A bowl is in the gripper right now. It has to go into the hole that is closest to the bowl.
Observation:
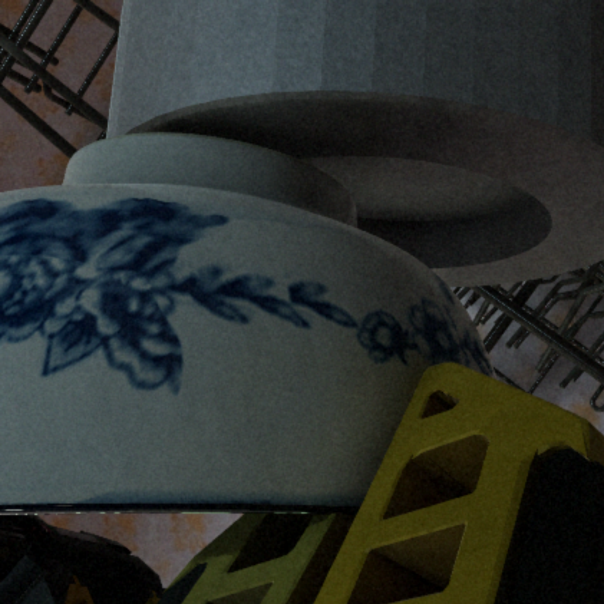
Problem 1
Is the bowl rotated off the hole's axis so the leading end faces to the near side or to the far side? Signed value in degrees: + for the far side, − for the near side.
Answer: 1

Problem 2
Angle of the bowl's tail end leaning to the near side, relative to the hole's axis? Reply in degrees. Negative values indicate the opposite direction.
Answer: 1

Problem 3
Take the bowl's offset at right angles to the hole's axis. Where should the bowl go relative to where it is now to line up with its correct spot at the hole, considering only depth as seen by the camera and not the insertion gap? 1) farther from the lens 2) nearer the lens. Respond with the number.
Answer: 1

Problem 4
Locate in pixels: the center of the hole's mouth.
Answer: x=387, y=224

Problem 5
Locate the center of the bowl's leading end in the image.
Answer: x=219, y=193

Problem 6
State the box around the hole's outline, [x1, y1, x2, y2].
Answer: [216, 156, 551, 268]

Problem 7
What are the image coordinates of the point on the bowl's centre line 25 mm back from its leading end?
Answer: x=206, y=328

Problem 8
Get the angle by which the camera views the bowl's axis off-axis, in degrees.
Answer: 69°

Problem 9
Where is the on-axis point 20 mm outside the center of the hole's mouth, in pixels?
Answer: x=383, y=316

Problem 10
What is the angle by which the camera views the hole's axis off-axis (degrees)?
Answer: 71°

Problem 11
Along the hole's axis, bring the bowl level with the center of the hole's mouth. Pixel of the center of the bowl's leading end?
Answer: x=221, y=177

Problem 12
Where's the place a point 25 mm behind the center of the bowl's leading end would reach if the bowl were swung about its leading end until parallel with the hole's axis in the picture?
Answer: x=207, y=329
